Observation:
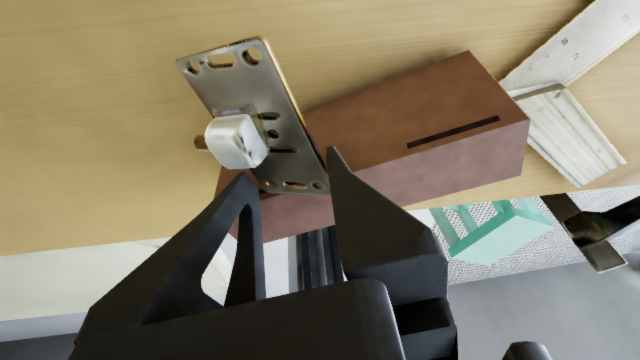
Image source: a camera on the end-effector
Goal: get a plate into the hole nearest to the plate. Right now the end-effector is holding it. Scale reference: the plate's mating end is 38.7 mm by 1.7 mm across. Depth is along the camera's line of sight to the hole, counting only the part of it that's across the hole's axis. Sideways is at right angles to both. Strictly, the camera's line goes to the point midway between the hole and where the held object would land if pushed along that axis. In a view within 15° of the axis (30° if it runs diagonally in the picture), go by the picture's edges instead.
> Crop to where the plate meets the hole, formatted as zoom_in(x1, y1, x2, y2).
zoom_in(140, 20, 420, 300)
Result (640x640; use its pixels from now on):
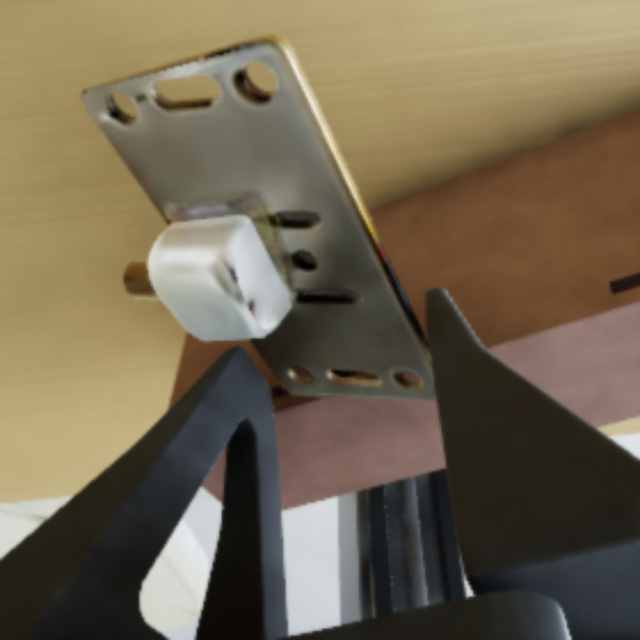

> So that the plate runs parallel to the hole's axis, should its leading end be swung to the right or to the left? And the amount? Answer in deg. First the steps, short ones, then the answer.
Leading end at (364, 397)
50 mm back along its center line: (252, 201)
If it were straight, that would be at (232, 212)
The difference has a component of 22.5 px to the right
At about 6.4 px/mm, that's 22.5 / 6.4 = 3.5 mm
Its tail end leans asin(3.5 / 50) = 4° that way, so its leading end points to the left
=> 4° right

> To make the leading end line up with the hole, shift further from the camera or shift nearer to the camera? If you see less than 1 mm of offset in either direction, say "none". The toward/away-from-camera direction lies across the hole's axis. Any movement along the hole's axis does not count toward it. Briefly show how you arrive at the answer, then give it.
Leading end at (364, 397), hole at (350, 369)
Gap along the axis ≈ 4.1 mm
Pushed straight in, it lands at (372, 408)
Its miss has a component of 44.8 px nearer to the camera
Scale that way ≈ 3.16 px/mm
Offset = 44.8 / 3.16 = 14.2 mm
=> Further

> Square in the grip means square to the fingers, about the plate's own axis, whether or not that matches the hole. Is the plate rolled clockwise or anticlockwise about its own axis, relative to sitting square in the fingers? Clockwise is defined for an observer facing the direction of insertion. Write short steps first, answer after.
Across its leading end, its midline runs from (292, 393) to (445, 401)
Square in the fingers, that would run from (285, 420) to (447, 373)
So it's rolled about 23° clockwise
=> Clockwise

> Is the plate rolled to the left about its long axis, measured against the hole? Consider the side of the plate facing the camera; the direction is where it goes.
Yes

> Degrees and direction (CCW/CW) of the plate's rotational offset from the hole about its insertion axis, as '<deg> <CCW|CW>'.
21 CW

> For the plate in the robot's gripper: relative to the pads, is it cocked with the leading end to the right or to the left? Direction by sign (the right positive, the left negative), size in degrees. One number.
1
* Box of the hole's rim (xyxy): [270, 337, 435, 400]
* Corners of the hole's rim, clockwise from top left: (272, 387), (434, 337), (435, 349), (270, 400)
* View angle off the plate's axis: 45°
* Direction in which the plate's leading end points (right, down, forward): [0.30, 0.65, 0.70]
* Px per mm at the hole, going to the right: 4.4
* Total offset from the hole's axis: 14.2 mm
